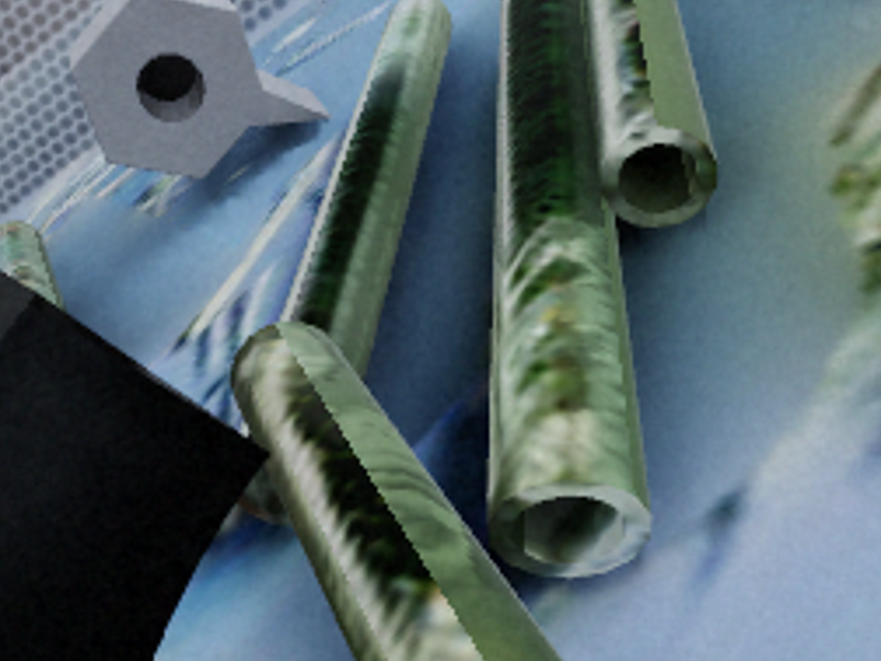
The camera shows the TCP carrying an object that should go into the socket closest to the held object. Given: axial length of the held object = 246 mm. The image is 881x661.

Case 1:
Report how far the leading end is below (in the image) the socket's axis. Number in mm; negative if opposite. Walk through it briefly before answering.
Leading end at [286, 374], socket at [171, 88]
Gap along the axis ≈ 229.6 mm
Pushed straight in, it lands at [192, 116]
Its miss has a component of 28.8 px toward the bottom of the picture
Scale that way ≈ 2.48 px/mm
Offset = 28.8 / 2.48 = 11.6 mm
Answer: +11.6
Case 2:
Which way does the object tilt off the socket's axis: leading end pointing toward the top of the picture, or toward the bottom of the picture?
Down
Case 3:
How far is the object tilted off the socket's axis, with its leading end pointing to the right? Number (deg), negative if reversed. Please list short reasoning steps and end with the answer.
Leading end at [286, 374]
50 mm back along its center line: [358, 497]
If it were straight, that would be at [334, 507]
The difference has a component of 24.3 px to the right
At about 5.73 px/mm, that's 24.3 / 5.73 = 4.2 mm
Its back end leans asin(4.2 / 50) = 5° that way, so its leading end points to the left
Answer: -5
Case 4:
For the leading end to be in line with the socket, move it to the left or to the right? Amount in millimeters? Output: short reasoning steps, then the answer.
Leading end at [286, 374], socket at [171, 88]
Gap along the axis ≈ 229.6 mm
Pushed straight in, it lands at [192, 116]
Its miss has a component of 21.2 px to the right
Scale that way ≈ 2.49 px/mm
Offset = 21.2 / 2.49 = 8.5 mm
Answer: Left, 8.5 mm
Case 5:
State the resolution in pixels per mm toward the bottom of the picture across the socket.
2.5
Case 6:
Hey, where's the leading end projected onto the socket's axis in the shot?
[246, 327]
